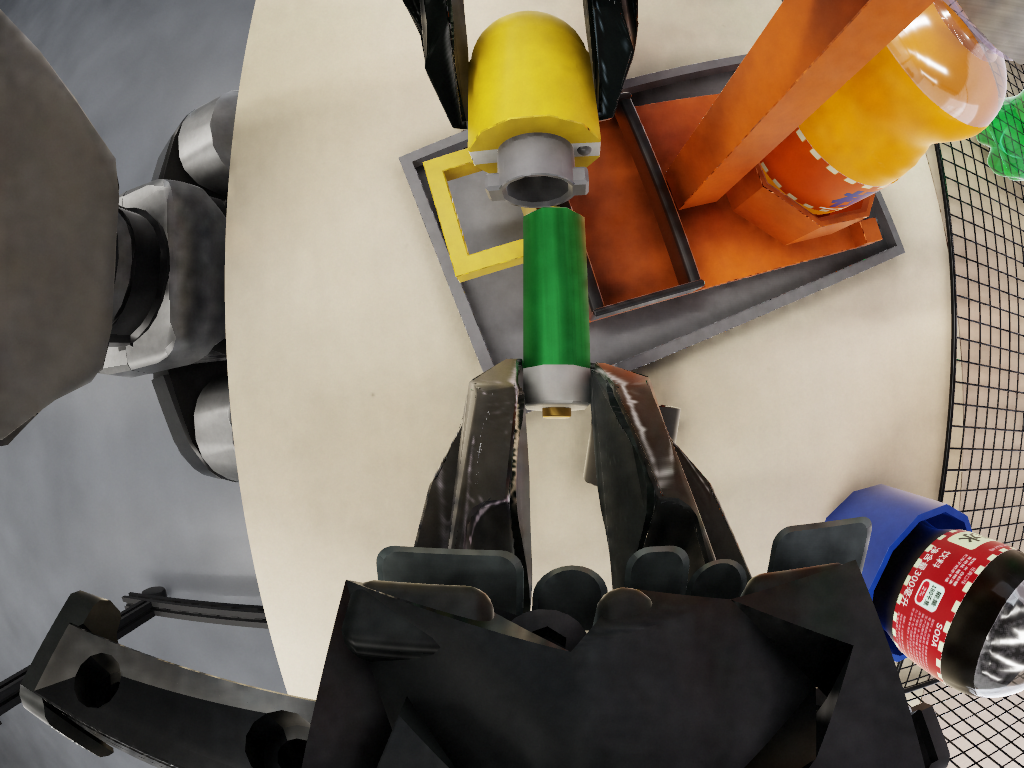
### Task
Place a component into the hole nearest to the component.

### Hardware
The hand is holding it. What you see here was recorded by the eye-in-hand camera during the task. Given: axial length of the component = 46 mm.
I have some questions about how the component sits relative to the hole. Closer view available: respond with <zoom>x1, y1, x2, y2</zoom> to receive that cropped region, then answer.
<zoom>390, 100, 750, 460</zoom>
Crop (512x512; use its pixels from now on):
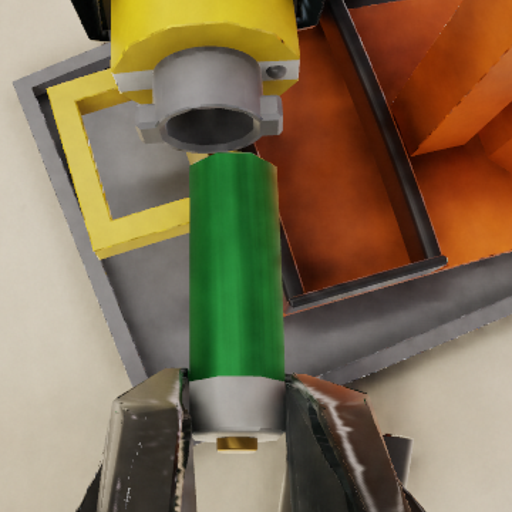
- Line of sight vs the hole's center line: 64°
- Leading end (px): (232, 170)
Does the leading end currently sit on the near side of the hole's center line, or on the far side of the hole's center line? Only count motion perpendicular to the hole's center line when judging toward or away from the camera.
Near side
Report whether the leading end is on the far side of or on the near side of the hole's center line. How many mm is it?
Near side, 7 mm
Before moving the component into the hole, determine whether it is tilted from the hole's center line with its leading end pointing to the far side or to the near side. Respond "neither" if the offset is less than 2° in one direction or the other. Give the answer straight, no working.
Far side
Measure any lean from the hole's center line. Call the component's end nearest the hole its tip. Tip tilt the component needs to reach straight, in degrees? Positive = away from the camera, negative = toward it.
-5°
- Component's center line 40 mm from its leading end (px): (236, 411)
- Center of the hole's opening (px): (209, 131)
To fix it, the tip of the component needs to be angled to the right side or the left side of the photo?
It needs to be angled to the left side.
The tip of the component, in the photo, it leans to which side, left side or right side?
right
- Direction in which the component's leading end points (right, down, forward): [0.01, -0.99, 0.16]
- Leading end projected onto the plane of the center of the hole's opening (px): (228, 113)
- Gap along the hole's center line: 11 mm
